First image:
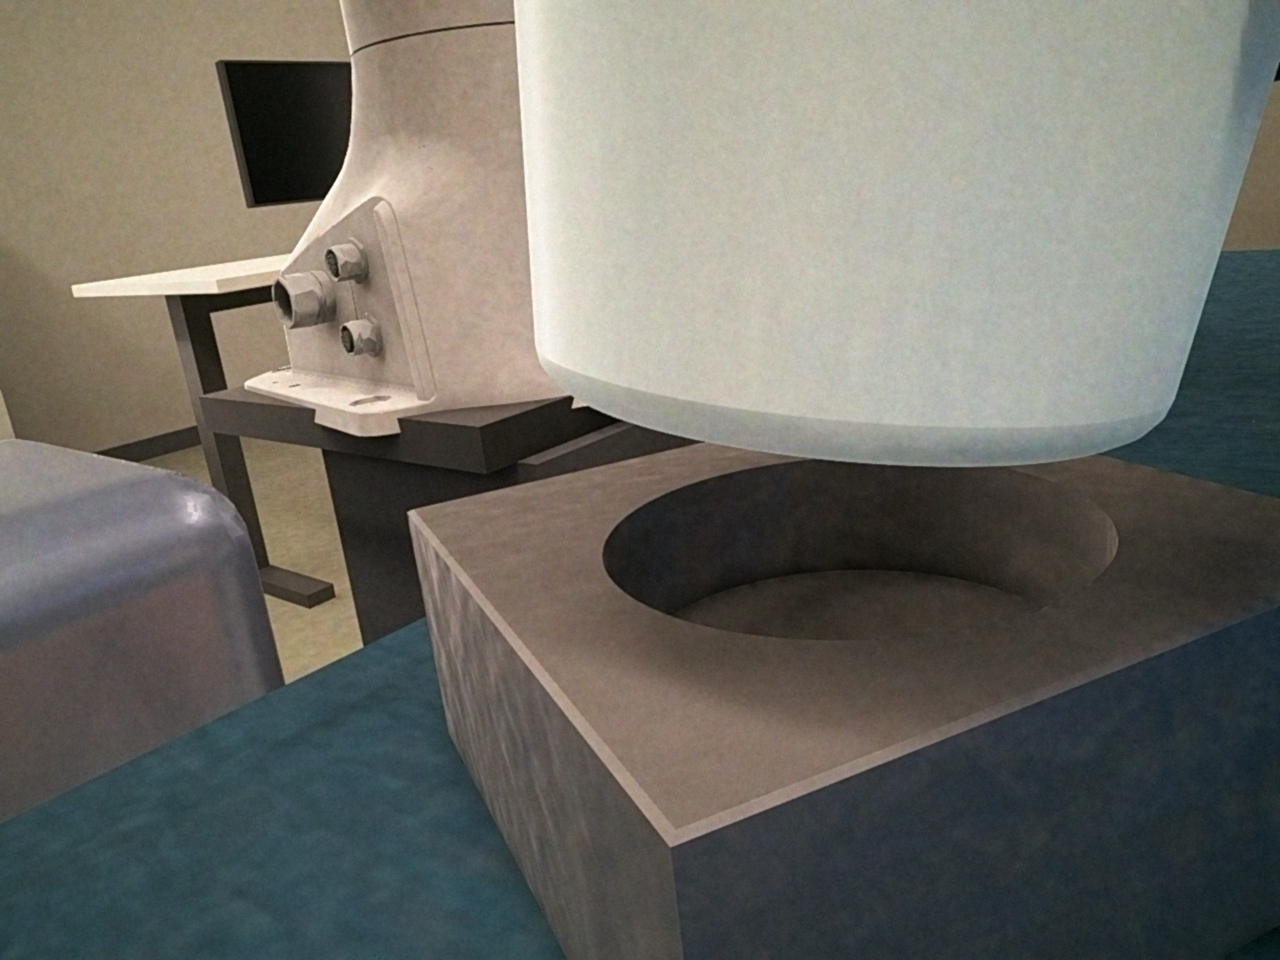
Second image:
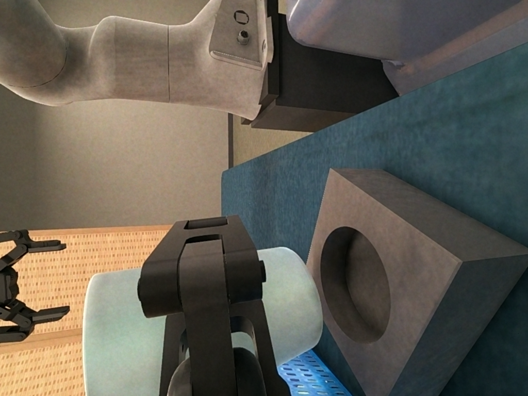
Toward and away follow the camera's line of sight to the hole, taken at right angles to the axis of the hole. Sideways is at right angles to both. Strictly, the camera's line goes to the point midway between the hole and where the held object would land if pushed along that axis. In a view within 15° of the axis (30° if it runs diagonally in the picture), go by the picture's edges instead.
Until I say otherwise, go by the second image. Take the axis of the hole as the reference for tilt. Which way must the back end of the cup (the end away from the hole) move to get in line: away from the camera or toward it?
Away from the camera
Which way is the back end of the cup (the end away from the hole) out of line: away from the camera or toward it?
Toward it
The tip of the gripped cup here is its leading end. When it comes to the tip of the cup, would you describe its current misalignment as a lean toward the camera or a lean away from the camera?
Away
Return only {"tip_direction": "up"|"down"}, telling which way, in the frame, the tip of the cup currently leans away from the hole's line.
{"tip_direction": "up"}
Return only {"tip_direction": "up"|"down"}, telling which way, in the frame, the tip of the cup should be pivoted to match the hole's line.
{"tip_direction": "down"}
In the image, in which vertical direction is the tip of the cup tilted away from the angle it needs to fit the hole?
Up
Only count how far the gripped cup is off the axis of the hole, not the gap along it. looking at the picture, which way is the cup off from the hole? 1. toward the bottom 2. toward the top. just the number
1
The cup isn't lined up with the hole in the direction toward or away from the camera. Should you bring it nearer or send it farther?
Nearer
